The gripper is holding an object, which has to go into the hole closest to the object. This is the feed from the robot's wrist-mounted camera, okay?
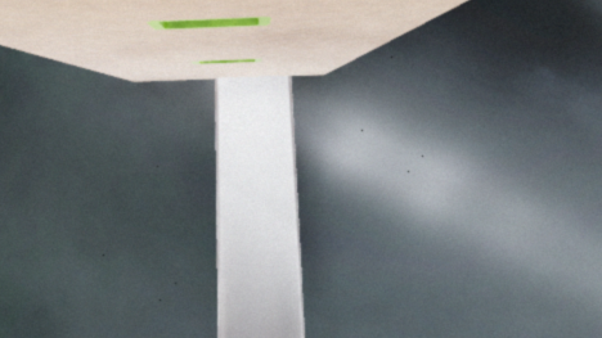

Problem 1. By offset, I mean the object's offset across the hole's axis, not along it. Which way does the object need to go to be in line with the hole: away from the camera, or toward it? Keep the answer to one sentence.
It needs to go toward the camera.
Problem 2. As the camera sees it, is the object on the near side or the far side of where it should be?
the far side
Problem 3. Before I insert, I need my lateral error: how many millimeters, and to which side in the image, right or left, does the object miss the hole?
4.4 mm, right
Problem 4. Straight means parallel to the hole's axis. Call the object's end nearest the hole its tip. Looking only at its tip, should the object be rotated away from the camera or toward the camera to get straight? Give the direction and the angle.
Toward the camera, 3°
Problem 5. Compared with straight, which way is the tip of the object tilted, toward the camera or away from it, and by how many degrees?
Away from the camera, 3°
